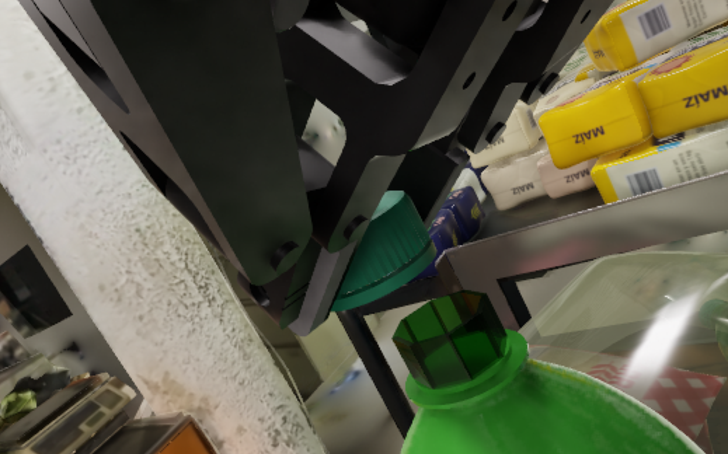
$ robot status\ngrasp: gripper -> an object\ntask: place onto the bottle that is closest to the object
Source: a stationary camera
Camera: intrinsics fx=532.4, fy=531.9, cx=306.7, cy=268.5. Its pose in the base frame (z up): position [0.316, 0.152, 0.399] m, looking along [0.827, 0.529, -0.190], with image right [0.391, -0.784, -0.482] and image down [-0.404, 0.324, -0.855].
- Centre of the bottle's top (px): (438, 316)
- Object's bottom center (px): (376, 276)
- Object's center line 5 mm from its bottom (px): (367, 259)
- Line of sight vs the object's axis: 73.4°
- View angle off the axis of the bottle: 68.2°
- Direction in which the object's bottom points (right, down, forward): [0.47, 0.85, 0.21]
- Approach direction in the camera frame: [0.48, 0.86, 0.19]

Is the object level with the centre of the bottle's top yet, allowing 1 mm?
No
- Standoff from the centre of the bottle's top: 17.3 mm
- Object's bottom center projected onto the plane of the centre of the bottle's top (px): (408, 335)

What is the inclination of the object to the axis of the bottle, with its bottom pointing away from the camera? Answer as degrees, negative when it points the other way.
1.3

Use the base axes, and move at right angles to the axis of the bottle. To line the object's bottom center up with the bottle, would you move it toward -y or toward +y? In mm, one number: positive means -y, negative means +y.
6.9

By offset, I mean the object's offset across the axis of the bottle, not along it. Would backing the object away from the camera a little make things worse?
No

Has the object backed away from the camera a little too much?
No

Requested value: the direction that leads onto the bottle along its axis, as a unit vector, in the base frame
[0.00, 0.00, -1.00]

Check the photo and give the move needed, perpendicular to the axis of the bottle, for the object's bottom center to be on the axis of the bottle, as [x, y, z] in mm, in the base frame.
[6.2, -6.9, 0.0]
